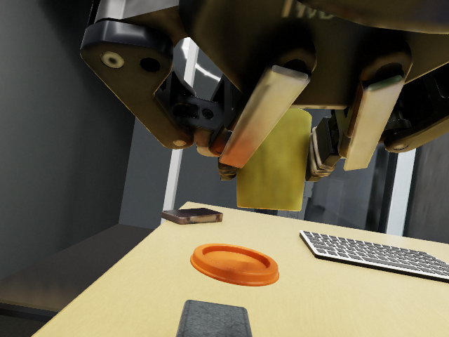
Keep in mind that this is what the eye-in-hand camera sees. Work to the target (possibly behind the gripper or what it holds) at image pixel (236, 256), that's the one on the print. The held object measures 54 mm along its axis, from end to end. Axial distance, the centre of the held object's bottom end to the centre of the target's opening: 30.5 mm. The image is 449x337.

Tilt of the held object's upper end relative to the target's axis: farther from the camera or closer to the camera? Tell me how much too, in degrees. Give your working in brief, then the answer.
If it were straight, the held object would be seen about 83° from end-on
It's seen about 91° from end-on
Its upper end leans 91 - 83 = 8° farther from the camera, so its leading end points closer to the camera
Answer: 8° farther
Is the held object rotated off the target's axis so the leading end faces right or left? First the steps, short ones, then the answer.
Leading end at (268, 209)
30 mm back along its center line: (270, 157)
If it were straight, that would be at (276, 157)
The difference has a component of 5.7 px left
At about 1.75 px/mm, that's 5.7 / 1.75 = 3.3 mm
Its upper end leans asin(3.3 / 30) = 6° that way, so its leading end points right
Answer: right
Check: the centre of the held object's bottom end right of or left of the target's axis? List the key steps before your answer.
Leading end at (268, 209), target at (236, 256)
Gap along the axis ≈ 30.5 mm
Pushed straight in, it lands at (259, 261)
Its miss has a component of 24.3 px right
Scale that way ≈ 1.75 px/mm
Offset = 24.3 / 1.75 = 13.9 mm
Answer: right
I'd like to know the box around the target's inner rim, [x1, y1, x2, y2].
[202, 245, 269, 270]
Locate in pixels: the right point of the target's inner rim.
(270, 263)
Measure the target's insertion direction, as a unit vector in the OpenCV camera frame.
[-0.16, 0.99, 0.00]
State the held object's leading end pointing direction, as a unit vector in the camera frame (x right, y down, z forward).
[-0.07, 0.99, -0.14]
